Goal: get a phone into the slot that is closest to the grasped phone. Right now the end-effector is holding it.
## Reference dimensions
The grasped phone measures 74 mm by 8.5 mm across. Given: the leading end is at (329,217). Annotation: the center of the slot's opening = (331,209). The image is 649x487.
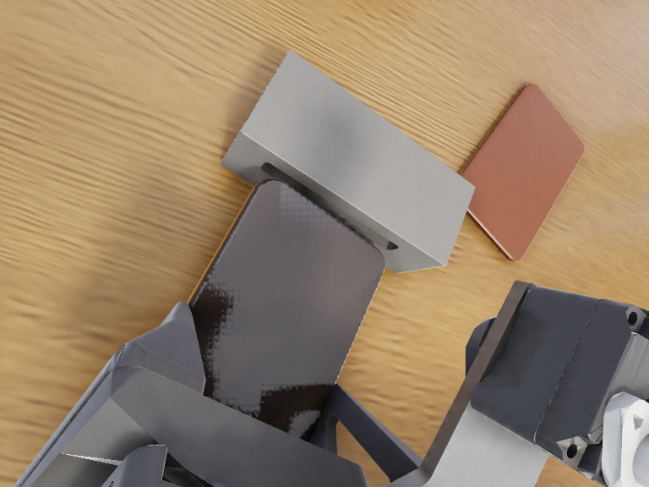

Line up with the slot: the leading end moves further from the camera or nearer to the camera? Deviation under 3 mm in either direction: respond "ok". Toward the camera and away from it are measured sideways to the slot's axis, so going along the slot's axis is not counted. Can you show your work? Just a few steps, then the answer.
Leading end at (329,217), slot at (331,209)
Gap along the axis ≈ 6.2 mm
Pushed straight in, it lands at (335,206)
Its miss has a component of 4.4 px nearer to the camera
Scale that way ≈ 0.85 px/mm
Offset = 4.4 / 0.85 = 5.2 mm
So: Further
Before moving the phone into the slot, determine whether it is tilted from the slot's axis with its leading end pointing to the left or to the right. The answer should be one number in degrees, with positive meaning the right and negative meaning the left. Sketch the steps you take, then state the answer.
Leading end at (329,217)
50 mm back along its center line: (280,315)
If it were straight, that would be at (282,315)
The difference has a component of 1.3 px to the left
At about 2.35 px/mm, that's 1.3 / 2.35 = 0.6 mm
Its rear end leans asin(0.6 / 50) = 1° that way, so its leading end points to the right
So: +1
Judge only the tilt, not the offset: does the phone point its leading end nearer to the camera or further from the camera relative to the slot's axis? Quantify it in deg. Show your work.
If it were straight, the phone would be seen about 68° from end-on
It's seen about 69° from end-on
Its rear end leans 69 - 68 = 1° further from the camera, so its leading end points nearer to the camera
So: 1 degree nearer
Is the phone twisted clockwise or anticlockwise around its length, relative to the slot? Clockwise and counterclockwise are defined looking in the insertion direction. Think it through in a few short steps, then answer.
Across its leading end, its midline runs from (272,176) to (380,253)
Matched to the slot, that would run from (269,178) to (385,252)
So it's rolled about 6° clockwise
So: Clockwise
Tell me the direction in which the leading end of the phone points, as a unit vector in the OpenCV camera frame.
[0.42, -0.85, 0.31]
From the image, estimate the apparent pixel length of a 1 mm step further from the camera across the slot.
0.8
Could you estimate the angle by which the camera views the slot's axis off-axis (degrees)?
67
